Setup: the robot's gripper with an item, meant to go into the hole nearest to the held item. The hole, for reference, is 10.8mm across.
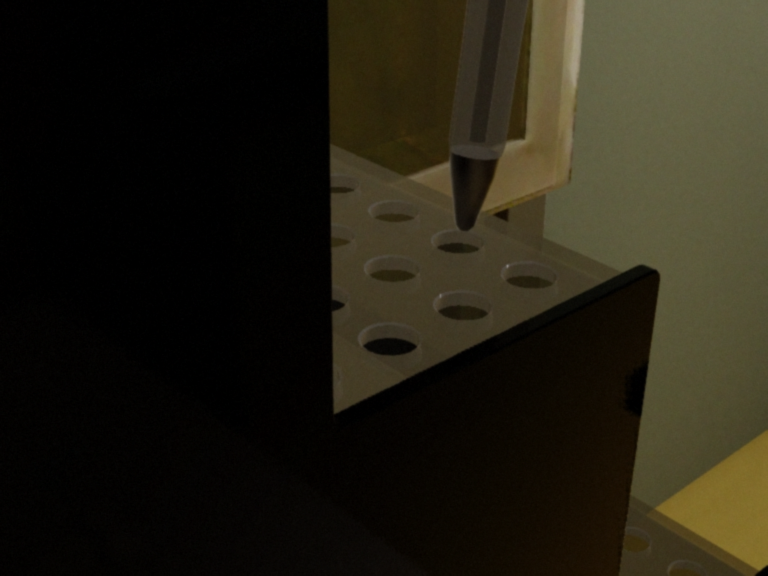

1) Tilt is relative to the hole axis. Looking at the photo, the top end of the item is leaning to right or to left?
right

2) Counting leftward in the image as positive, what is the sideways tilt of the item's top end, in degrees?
-6°

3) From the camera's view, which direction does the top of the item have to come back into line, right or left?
Left

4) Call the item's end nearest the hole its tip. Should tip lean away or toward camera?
away

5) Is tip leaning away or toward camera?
toward
